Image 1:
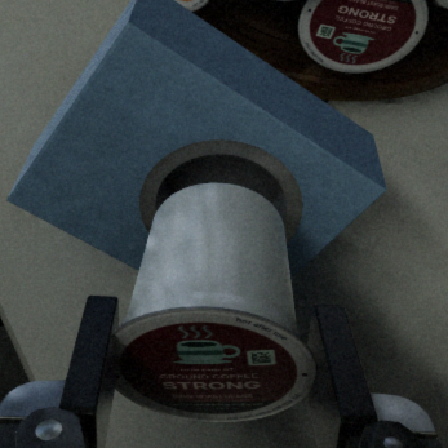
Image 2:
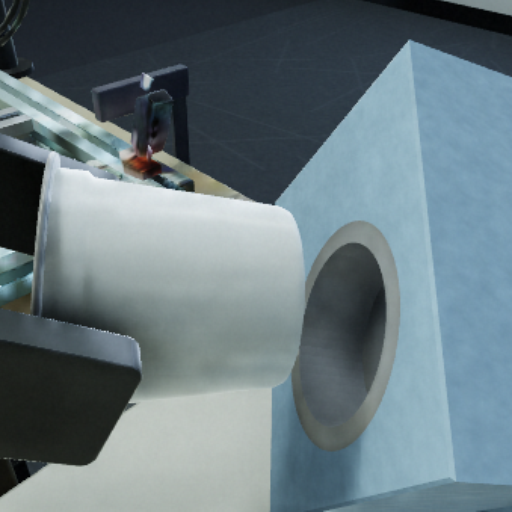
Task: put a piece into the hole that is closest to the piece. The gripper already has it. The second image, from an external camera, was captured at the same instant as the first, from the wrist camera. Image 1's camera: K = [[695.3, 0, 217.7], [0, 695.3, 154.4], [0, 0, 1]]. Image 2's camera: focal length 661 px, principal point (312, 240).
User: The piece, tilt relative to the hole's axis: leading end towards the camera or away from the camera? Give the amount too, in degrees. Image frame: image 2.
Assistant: 6° towards
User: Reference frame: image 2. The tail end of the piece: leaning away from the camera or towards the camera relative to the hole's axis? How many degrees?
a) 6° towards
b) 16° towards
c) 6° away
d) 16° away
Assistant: c
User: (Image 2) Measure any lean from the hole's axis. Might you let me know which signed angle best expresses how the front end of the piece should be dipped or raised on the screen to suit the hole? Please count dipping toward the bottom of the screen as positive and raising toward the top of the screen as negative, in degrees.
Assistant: +8°
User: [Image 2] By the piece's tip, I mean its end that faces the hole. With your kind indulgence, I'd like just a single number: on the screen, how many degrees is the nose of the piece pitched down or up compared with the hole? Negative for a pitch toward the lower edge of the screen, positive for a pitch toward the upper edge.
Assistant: +8°
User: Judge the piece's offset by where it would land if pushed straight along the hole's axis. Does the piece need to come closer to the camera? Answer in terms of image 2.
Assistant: No.
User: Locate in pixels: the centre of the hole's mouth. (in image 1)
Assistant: (220, 208)
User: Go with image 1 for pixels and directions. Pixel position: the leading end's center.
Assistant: (218, 225)
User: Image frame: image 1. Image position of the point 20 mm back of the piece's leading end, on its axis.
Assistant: (213, 285)
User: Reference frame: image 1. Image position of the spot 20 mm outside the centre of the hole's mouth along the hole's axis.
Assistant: (217, 253)
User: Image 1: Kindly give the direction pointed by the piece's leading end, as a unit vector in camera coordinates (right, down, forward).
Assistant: [0.06, -0.69, 0.72]
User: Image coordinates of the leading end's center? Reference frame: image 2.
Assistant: (280, 296)
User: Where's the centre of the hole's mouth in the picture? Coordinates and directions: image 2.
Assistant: (337, 332)
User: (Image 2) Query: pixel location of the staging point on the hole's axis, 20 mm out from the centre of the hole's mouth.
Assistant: (250, 318)
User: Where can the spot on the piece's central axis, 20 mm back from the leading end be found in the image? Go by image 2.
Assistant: (180, 293)
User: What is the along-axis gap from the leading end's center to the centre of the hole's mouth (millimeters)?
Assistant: 15.7
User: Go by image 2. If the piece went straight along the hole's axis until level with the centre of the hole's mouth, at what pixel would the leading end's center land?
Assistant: (349, 308)
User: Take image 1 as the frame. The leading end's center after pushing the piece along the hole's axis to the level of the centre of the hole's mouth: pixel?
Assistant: (221, 191)
